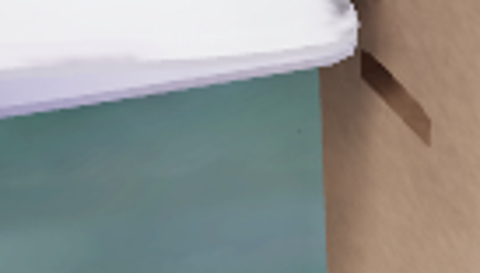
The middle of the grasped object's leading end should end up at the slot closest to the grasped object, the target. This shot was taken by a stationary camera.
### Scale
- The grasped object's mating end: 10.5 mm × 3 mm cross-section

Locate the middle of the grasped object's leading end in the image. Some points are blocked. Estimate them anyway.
[346, 13]

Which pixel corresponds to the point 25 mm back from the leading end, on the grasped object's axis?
[68, 39]

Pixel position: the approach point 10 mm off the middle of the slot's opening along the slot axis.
[300, 127]

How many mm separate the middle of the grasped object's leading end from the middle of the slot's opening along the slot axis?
2 mm

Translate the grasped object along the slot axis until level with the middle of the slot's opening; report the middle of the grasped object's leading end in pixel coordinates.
[361, 8]

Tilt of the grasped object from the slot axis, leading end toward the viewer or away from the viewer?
Away

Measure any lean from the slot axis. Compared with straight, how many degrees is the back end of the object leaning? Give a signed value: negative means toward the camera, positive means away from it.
-7°

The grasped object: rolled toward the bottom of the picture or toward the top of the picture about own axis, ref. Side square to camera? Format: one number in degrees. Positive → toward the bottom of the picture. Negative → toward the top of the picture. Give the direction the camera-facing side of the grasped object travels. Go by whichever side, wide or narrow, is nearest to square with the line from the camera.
+33

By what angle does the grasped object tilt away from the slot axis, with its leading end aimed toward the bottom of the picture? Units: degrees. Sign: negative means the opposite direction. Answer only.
+8

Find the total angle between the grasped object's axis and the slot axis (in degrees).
11°
